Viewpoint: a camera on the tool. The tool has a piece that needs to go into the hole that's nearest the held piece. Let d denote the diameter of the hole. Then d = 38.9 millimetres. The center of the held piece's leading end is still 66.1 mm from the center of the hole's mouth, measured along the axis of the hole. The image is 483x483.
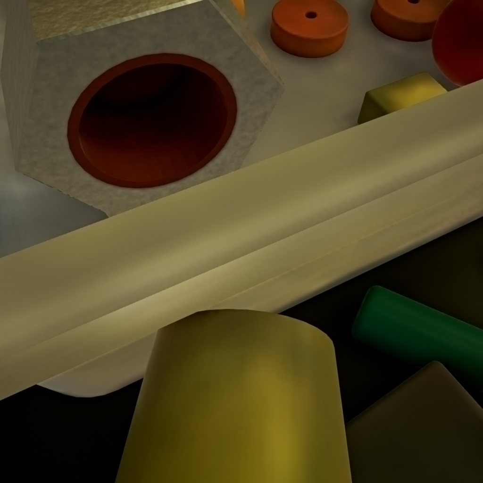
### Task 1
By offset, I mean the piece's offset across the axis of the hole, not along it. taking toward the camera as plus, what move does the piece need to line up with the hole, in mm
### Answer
-6 mm
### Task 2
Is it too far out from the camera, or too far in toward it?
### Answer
Too far in toward the camera, 6 mm.
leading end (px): (244, 347)
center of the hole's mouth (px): (156, 129)
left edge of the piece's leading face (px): (158, 346)
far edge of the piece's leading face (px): (253, 376)
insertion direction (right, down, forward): [-0.34, -0.78, 0.52]
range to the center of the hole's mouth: 13.7 cm
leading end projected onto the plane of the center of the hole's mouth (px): (151, 110)
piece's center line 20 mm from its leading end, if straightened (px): (287, 458)
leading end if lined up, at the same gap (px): (245, 359)
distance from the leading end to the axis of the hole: 6 mm
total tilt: 24°
